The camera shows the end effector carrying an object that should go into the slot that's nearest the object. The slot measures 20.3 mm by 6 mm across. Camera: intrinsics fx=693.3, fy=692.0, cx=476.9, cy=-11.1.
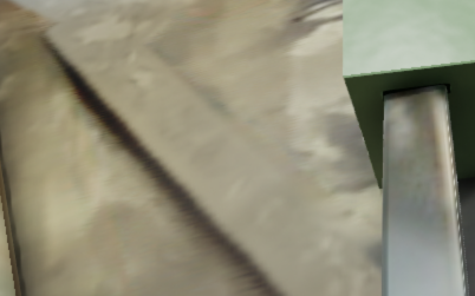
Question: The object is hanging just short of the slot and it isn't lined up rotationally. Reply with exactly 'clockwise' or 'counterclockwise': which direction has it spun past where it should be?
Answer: counterclockwise

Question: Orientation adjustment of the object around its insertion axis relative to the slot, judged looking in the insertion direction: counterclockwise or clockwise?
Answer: clockwise

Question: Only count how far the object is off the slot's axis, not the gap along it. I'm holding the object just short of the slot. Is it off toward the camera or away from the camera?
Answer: It's off toward the camera.

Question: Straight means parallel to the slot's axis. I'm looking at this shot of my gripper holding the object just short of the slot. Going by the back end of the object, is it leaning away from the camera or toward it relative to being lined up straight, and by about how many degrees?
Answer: Toward the camera, 6°

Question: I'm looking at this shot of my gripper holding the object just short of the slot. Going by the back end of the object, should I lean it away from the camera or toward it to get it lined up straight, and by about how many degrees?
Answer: Away from the camera, 6°

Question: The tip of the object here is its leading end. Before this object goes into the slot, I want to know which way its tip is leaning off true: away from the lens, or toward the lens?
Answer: Away from the lens
